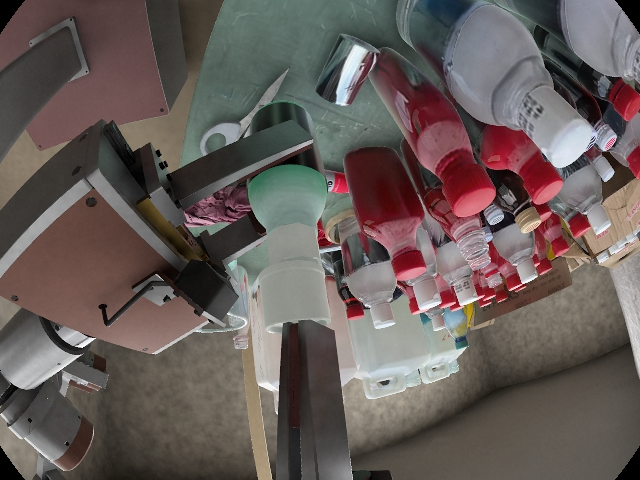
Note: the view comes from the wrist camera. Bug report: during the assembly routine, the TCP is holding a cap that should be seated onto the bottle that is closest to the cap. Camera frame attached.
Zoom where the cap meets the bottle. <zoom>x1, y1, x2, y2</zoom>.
<zoom>230, 230, 350, 350</zoom>
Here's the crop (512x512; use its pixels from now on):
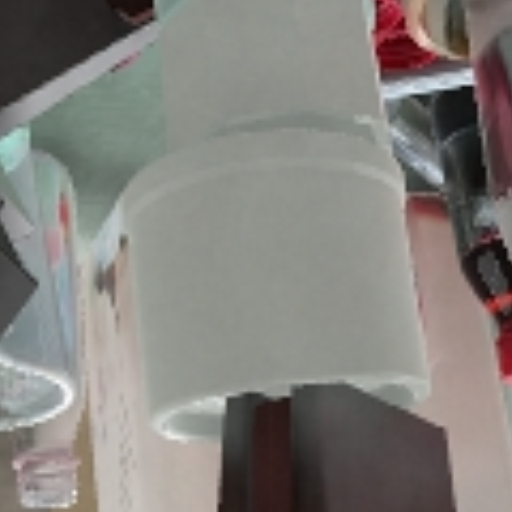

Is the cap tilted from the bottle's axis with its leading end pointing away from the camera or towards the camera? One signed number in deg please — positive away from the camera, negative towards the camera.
0

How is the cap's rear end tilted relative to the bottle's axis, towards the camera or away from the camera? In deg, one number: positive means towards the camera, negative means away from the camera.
0

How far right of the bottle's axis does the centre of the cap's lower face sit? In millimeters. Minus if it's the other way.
-2.7

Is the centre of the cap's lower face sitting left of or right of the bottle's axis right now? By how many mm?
Left, 2.7 mm

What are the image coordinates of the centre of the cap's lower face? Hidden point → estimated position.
(261, 185)

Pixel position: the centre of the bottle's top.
(282, 159)

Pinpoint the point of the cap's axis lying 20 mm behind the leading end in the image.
(283, 359)

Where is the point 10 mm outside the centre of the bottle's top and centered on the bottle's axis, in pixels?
(293, 242)

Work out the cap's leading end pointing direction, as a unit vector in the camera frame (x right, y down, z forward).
[-0.16, -0.85, 0.50]

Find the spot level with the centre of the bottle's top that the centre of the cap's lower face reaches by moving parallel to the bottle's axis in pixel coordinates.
(258, 161)

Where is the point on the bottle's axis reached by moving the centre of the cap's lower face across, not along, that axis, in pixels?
(285, 182)

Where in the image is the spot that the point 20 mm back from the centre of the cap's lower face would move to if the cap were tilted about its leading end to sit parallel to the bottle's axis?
(282, 359)

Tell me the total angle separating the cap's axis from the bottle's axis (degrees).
0 degrees
